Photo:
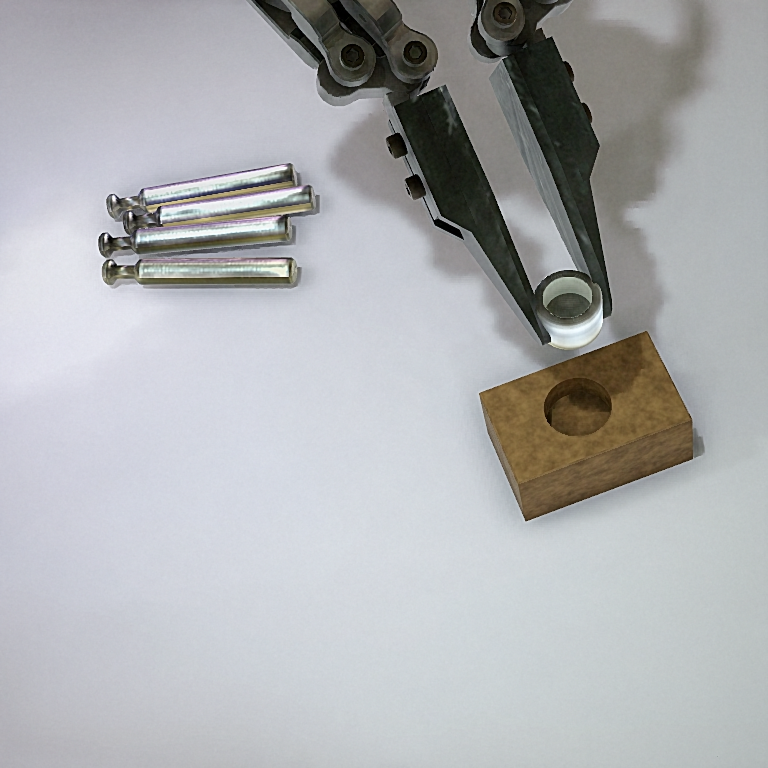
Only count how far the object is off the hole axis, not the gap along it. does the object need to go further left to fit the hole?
yes

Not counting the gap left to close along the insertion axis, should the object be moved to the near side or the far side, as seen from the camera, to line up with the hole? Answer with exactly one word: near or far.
near

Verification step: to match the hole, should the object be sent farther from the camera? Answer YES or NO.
NO
